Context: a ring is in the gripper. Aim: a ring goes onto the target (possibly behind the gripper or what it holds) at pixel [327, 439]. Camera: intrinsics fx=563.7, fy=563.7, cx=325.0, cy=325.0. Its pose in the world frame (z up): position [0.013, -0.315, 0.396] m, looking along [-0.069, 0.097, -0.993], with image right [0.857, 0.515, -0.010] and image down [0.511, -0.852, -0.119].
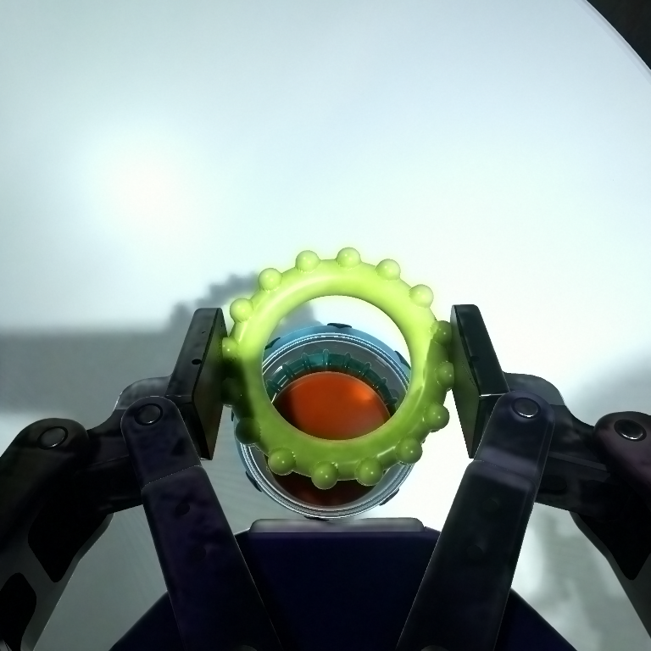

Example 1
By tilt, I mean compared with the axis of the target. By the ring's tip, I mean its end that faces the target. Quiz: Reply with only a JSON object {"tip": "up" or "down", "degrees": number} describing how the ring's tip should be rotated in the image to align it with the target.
{"tip": "up", "degrees": 7.1}
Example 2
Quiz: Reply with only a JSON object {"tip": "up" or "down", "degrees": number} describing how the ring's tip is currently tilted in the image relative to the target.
{"tip": "down", "degrees": 7.1}
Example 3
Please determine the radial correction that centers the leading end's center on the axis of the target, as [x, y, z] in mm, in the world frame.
[8.3, -18.8, 0.0]
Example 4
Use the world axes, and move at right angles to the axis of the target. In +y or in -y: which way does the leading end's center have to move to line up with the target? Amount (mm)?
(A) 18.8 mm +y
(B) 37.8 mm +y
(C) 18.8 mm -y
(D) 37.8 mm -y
C
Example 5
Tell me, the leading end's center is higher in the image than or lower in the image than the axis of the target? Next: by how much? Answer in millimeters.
Higher, 20.4 mm
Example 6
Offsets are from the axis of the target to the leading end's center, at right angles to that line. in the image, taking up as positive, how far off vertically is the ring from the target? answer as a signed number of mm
+20.4 mm
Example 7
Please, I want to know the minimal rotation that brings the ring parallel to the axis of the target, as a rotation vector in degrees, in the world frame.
[6, 3, 0]
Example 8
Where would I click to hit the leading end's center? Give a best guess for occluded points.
(336, 369)
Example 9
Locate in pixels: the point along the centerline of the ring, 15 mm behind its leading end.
(337, 360)
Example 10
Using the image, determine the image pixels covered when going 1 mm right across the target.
3.4
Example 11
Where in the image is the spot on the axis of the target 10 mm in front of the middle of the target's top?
(327, 442)
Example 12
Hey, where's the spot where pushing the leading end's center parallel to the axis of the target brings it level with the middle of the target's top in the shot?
(336, 370)
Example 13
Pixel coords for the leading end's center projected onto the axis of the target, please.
(327, 440)
